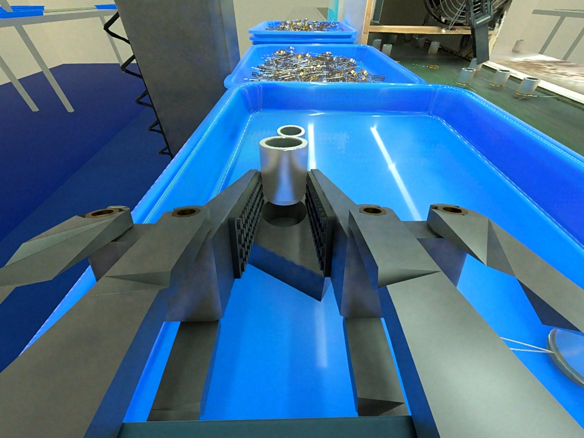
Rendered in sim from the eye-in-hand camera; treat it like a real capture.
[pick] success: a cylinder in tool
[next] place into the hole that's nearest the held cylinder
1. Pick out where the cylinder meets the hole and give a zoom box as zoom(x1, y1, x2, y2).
zoom(220, 140, 360, 280)
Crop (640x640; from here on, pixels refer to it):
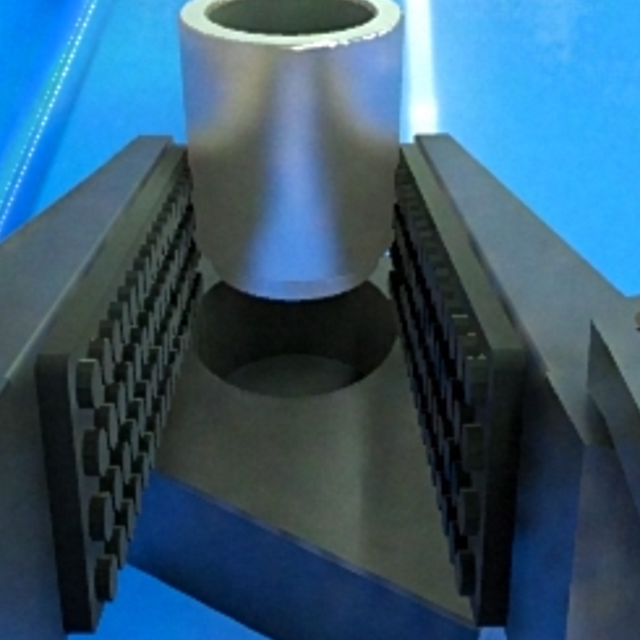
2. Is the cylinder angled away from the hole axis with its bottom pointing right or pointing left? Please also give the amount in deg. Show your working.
Bottom at [295, 259]
30 mm back along its center line: [291, 19]
If it were straight, that would be at [290, 38]
The difference has a component of 1.5 px right
At about 9.2 px/mm, that's 1.5 / 9.2 = 0.2 mm
Its back end leans asin(0.2 / 30) = 0° that way
Final answer: 0°
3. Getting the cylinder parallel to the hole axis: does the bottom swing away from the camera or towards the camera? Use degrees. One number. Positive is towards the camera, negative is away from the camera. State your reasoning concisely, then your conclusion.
Bottom at [295, 259]
30 mm back along its center line: [291, 19]
If it were straight, that would be at [290, 38]
The difference has a component of 23.2 px away from the camera
At about 4.29 px/mm, that's 23.2 / 4.29 = 5.4 mm
Its back end leans asin(5.4 / 30) = 10° that way, so its bottom points towards the camera
Final answer: -10
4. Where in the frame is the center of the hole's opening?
[293, 323]
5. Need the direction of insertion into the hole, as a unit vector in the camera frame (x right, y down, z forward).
[0.00, 0.72, 0.69]
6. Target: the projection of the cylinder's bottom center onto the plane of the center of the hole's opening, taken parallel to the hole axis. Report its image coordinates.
[296, 320]
